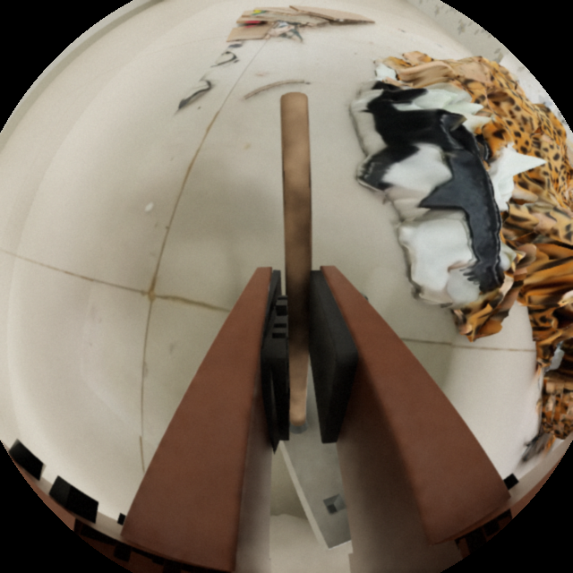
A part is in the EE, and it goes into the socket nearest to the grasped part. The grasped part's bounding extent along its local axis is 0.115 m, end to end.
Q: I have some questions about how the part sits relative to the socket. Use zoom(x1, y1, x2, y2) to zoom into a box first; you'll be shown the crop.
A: zoom(250, 350, 350, 450)
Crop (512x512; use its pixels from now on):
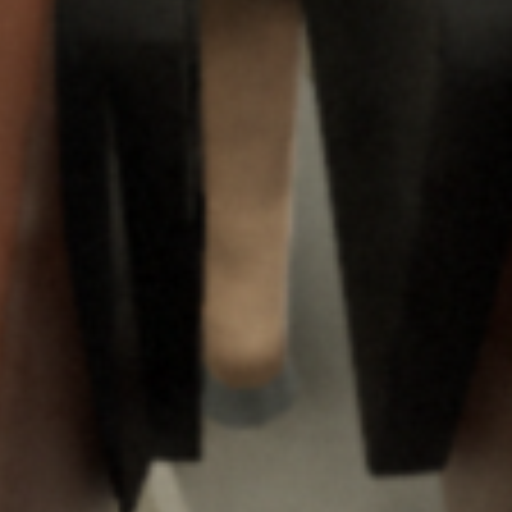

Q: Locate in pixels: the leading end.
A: (245, 354)

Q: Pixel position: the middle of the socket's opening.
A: (245, 384)

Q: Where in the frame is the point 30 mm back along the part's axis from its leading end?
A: (246, 107)

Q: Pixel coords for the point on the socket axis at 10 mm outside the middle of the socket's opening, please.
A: (243, 319)

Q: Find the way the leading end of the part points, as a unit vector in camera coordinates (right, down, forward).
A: [0.03, 0.93, 0.36]

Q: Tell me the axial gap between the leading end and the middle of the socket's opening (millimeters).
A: 1 mm

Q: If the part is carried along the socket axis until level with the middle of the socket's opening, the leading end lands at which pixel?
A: (245, 360)

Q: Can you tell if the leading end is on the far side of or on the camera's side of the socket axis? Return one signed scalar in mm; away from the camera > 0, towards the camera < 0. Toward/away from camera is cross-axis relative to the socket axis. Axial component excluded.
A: 3

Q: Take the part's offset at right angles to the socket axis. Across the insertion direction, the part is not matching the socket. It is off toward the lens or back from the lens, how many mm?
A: Back from the lens, 3 mm.

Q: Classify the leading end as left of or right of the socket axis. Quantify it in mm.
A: 0 mm
